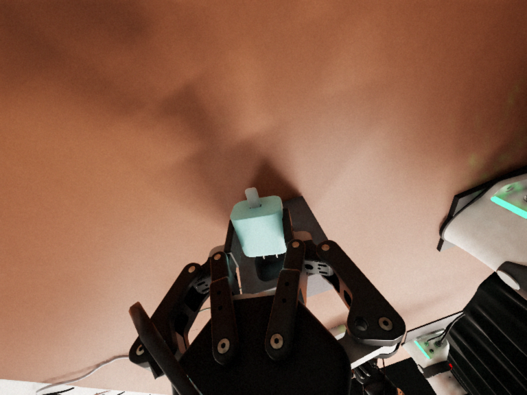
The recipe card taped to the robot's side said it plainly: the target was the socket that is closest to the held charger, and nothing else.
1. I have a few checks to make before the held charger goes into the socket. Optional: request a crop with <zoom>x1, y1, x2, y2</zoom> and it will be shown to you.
<zoom>190, 160, 340, 310</zoom>
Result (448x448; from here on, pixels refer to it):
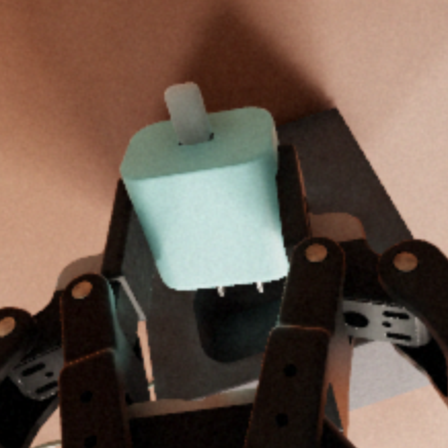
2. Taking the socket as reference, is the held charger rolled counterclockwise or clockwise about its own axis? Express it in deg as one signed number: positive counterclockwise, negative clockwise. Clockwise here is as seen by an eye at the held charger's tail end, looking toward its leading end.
-15
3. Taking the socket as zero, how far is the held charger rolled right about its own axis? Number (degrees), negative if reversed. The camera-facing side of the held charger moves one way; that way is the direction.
-15
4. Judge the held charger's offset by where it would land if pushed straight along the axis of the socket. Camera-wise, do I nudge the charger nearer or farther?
farther
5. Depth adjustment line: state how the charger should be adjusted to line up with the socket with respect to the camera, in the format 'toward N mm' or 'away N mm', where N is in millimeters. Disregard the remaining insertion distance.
away 2 mm
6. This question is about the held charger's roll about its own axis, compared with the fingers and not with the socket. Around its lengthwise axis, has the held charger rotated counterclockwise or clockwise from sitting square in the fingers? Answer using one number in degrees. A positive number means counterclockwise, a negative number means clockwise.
-3
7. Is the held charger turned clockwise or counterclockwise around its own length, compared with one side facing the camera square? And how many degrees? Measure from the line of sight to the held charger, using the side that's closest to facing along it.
Clockwise, 16 degrees
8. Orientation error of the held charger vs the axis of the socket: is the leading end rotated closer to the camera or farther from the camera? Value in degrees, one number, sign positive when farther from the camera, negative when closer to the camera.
-12
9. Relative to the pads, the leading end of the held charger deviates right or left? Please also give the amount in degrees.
0 degrees
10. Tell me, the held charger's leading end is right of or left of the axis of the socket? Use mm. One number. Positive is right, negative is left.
-4
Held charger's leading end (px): (241,287)
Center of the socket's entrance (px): (261,304)
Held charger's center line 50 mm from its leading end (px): (202,161)
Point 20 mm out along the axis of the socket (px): (249,271)
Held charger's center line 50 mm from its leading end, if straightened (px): (202,187)
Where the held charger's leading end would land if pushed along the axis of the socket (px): (252,314)
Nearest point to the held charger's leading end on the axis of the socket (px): (251,277)
